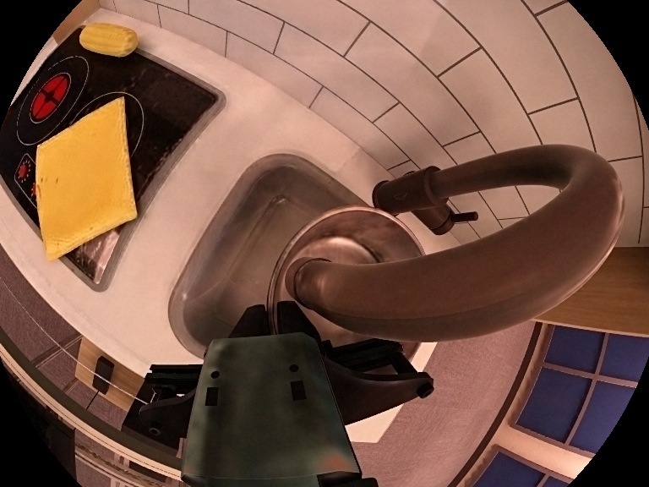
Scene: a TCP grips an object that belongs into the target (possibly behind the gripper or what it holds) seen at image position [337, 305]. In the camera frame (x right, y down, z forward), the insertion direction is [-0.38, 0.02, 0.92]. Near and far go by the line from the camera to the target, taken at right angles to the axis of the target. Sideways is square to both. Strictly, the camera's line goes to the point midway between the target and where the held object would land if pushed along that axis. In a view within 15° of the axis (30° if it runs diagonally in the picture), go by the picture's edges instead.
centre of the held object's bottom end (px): (332, 295)
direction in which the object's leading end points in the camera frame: [-0.38, 0.09, 0.92]
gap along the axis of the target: 12.1 mm
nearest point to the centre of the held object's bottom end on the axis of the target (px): (344, 309)
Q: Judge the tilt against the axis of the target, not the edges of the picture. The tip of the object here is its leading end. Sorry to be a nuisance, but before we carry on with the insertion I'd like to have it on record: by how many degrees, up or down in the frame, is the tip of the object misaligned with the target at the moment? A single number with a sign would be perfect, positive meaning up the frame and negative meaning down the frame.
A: -3.5°
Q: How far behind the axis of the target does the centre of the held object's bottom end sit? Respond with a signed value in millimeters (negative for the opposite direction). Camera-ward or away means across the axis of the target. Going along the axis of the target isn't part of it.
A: -15.1
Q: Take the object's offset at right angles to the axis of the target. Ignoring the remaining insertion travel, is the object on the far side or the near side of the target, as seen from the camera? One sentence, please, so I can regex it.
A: It is on the near side.
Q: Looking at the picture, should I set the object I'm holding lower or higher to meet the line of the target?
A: lower
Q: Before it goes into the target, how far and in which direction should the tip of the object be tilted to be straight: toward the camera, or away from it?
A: 2.0° toward the camera
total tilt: 4.0°
